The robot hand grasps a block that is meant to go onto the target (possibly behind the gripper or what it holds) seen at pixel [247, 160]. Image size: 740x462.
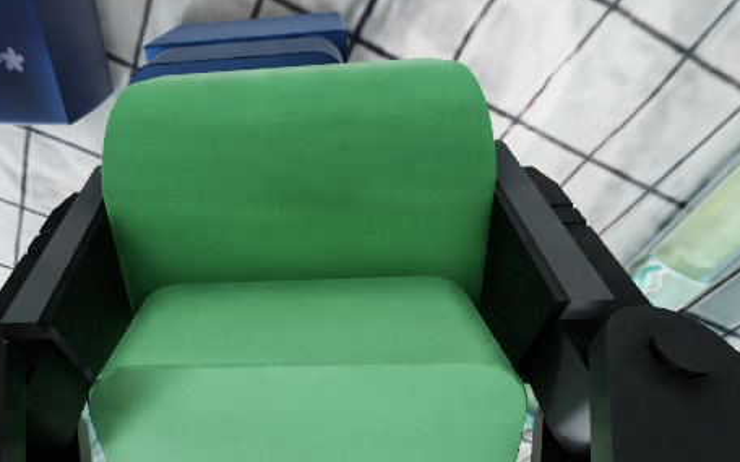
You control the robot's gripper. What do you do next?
Swing the block's rear end 11° farther from the camera, pivoting on its leading end. Move the block 16 mm left and 3 mm farther from the camera. Then slide it straight on.
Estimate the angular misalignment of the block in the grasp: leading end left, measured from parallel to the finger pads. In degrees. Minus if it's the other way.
0
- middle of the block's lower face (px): (300, 194)
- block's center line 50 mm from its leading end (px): (297, 318)
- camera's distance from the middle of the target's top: 12.2 cm
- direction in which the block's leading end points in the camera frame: [0.05, -0.37, 0.93]
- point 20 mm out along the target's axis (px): (236, 195)
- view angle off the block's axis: 21°
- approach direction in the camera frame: [0.06, -0.54, 0.84]
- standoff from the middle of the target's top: 19 mm
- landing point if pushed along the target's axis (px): (302, 160)
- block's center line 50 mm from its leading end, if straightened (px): (292, 364)
